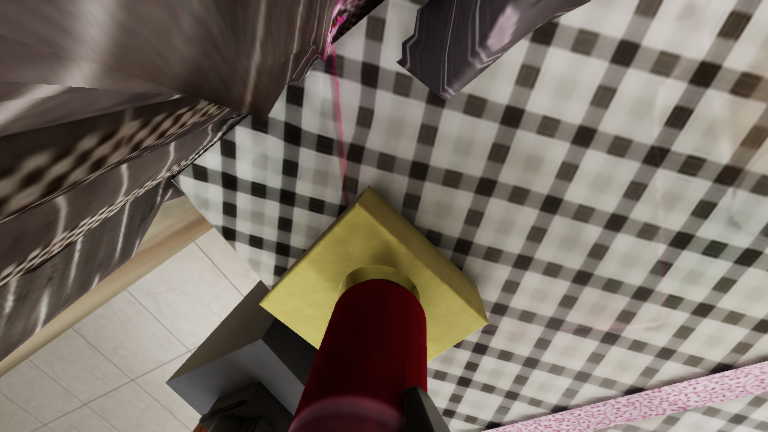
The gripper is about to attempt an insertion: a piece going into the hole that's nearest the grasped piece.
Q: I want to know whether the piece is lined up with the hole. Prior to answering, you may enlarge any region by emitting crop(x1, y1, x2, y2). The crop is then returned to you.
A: crop(210, 162, 480, 432)
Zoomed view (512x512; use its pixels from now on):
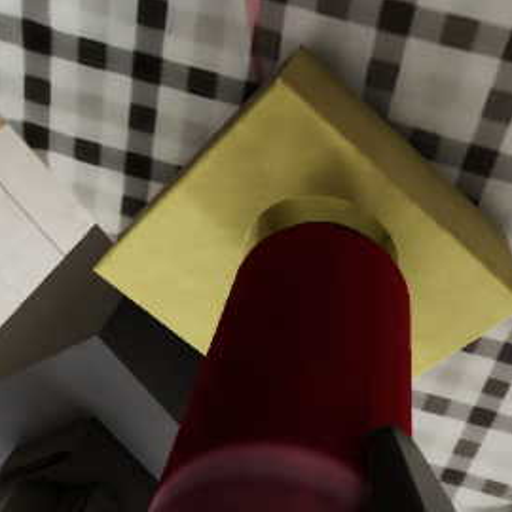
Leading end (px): (322, 289)
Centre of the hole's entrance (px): (319, 263)
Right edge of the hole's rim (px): (397, 280)
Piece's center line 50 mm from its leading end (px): (298, 432)
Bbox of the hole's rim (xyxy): [242, 195, 399, 325]
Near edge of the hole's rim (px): (332, 196)
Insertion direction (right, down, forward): [0.12, -0.36, 0.92]
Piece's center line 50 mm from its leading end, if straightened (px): (291, 458)
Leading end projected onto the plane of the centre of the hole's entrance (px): (328, 259)
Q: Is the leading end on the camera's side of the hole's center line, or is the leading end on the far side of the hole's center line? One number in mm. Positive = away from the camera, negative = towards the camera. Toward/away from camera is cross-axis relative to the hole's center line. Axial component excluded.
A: -2
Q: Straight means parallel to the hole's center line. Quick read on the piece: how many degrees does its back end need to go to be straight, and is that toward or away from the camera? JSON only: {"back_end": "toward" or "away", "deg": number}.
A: {"back_end": "away", "deg": 8.5}
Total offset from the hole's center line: 3 mm
